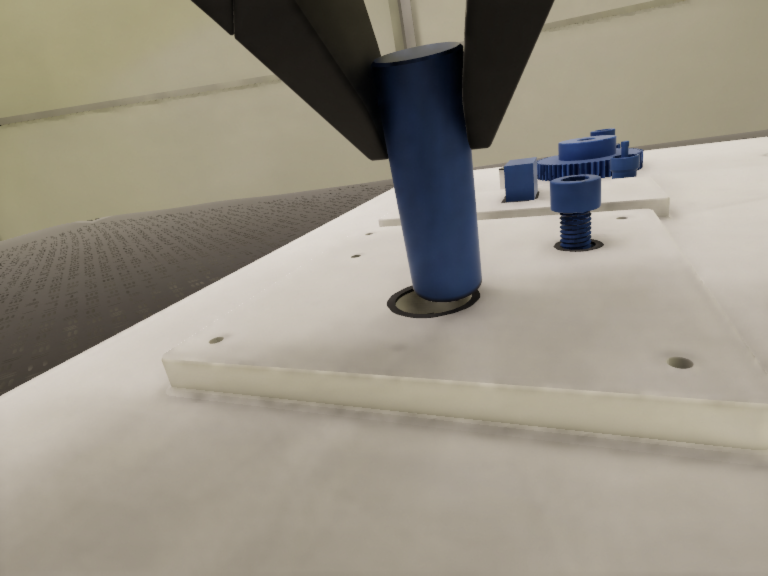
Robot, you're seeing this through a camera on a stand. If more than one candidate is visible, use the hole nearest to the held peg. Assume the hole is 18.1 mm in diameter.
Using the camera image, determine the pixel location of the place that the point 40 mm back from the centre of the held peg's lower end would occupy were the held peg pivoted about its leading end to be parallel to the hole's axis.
[425, 98]
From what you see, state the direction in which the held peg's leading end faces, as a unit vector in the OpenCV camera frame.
[0.19, 0.81, 0.55]
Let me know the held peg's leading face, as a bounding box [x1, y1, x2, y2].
[413, 264, 482, 304]
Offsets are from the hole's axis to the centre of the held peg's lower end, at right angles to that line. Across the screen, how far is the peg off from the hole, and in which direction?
3.7 mm to the right
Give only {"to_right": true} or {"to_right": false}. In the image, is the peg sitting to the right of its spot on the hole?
{"to_right": true}
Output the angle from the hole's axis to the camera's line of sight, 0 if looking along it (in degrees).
68°
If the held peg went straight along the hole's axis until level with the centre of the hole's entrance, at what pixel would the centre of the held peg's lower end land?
[448, 296]
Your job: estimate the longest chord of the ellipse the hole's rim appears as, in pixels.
77 px
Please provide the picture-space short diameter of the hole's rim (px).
29 px
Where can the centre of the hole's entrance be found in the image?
[432, 297]
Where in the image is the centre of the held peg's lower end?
[447, 283]
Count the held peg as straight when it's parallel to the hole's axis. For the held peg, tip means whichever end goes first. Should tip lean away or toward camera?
toward
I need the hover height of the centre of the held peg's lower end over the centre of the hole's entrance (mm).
3.3 mm
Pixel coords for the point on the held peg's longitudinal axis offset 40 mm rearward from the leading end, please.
[422, 104]
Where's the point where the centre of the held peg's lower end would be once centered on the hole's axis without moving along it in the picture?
[431, 284]
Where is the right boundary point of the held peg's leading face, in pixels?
[481, 278]
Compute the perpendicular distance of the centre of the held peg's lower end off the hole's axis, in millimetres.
3.7 mm
